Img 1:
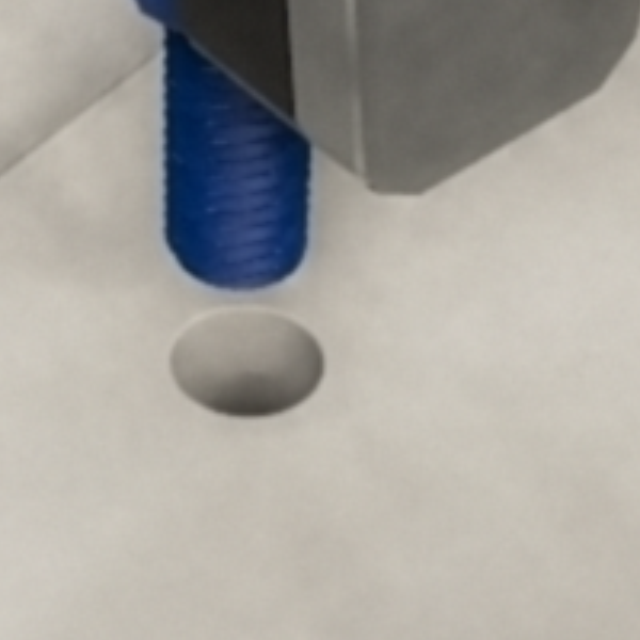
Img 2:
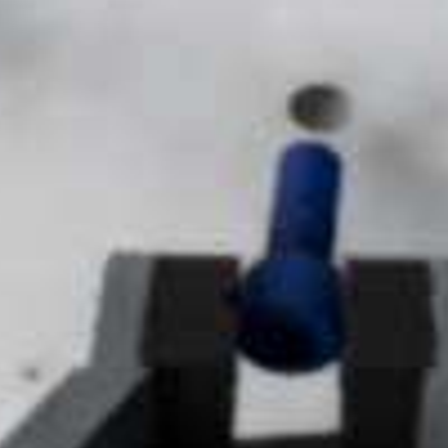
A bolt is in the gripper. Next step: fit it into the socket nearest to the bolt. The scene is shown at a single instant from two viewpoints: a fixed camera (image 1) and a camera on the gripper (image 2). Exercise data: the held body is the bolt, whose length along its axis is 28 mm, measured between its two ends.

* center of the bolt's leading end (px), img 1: (235, 240)
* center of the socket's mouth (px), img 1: (246, 359)
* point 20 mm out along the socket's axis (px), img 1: (255, 108)
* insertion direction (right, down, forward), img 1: [0.05, 0.72, 0.69]
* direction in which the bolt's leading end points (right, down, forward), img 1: [0.06, 0.70, 0.71]
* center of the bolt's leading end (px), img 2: (311, 161)
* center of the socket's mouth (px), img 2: (322, 110)
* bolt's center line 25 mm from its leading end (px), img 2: (291, 318)
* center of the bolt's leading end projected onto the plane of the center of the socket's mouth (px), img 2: (317, 100)
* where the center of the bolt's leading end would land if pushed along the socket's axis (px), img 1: (231, 378)
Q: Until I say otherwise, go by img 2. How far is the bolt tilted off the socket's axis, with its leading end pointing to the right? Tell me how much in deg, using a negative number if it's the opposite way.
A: 1
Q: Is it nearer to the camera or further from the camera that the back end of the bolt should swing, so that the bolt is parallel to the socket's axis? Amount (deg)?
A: further, 1 deg
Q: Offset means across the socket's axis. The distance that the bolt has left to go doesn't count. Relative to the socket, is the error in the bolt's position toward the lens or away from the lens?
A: Toward the lens
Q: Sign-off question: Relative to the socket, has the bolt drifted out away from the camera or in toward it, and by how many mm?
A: In toward the camera, 2 mm
